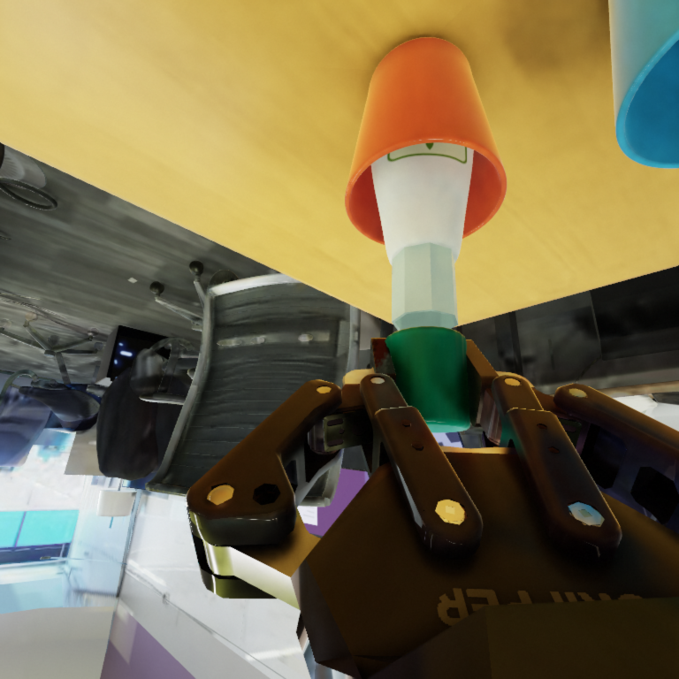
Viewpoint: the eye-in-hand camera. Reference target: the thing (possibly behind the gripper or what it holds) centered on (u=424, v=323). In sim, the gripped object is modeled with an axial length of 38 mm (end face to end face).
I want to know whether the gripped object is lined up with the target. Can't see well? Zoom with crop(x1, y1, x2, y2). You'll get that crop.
crop(300, 270, 480, 450)
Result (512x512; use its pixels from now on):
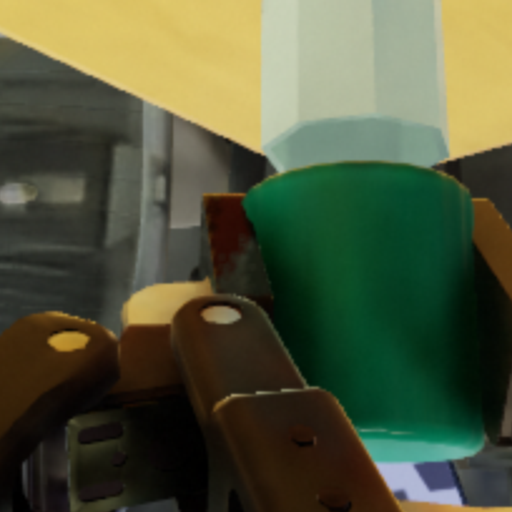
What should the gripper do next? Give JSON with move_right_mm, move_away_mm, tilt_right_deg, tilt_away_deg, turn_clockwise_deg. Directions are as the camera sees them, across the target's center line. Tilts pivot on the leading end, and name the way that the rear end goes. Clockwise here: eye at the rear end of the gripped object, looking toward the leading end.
{"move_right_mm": 0.4, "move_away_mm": -0.5, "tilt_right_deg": 0, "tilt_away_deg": -1, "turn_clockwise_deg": 0}
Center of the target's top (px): (354, 153)
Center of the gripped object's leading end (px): (353, 198)
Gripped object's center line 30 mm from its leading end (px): (359, 393)
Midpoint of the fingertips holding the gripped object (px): (336, 250)
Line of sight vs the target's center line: 67.1°
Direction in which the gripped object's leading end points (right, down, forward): [0.05, -0.94, 0.34]
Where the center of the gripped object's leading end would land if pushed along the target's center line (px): (352, 154)
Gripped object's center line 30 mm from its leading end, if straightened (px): (359, 393)
